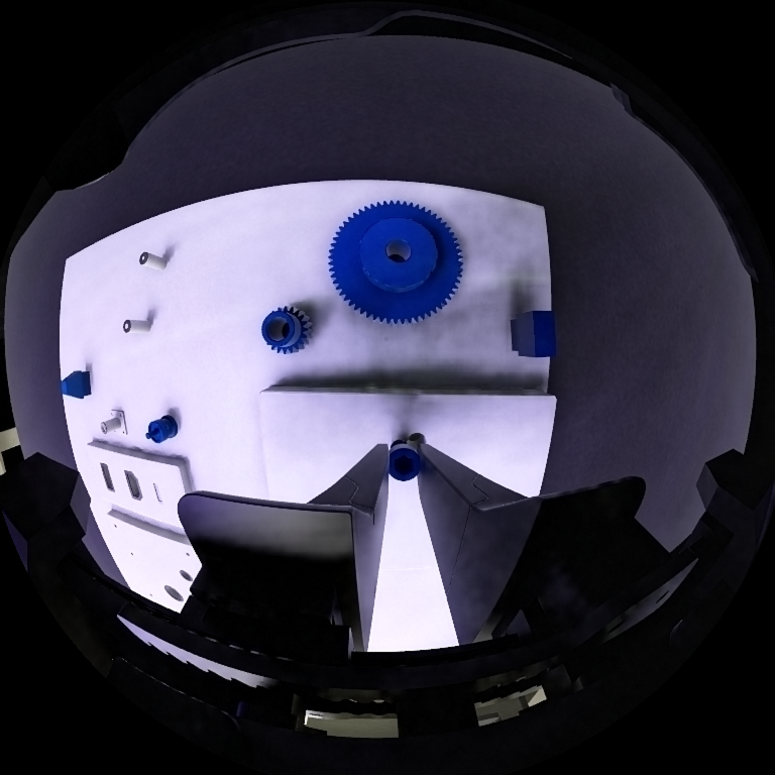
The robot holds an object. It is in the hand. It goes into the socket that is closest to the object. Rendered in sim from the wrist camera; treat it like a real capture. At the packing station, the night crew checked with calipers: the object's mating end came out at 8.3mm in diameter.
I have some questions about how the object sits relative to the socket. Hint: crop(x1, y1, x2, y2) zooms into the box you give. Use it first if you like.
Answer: crop(350, 410, 460, 520)
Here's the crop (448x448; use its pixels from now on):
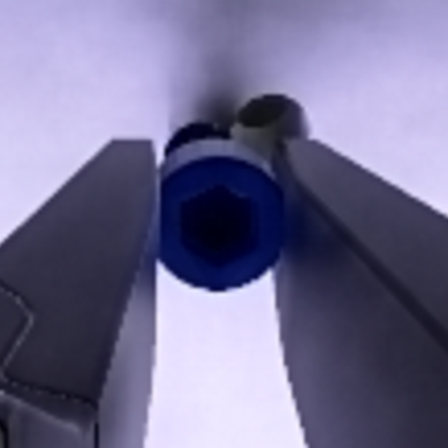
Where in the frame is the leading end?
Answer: (200, 156)
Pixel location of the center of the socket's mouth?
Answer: (271, 131)
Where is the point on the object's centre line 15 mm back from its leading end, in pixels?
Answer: (208, 189)
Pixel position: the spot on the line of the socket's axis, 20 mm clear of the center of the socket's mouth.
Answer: (300, 200)
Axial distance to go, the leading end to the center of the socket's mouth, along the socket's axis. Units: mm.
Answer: 1.7 mm
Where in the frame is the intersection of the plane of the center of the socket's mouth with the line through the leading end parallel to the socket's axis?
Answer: (198, 151)
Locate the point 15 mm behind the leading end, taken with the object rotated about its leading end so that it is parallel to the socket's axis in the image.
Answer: (212, 210)
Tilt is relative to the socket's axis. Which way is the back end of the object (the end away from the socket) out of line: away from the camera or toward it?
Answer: Toward it
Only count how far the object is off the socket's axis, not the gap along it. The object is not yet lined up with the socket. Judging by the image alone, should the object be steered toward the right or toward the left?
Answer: Toward the right
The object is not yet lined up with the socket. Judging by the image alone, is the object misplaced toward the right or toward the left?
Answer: Toward the left
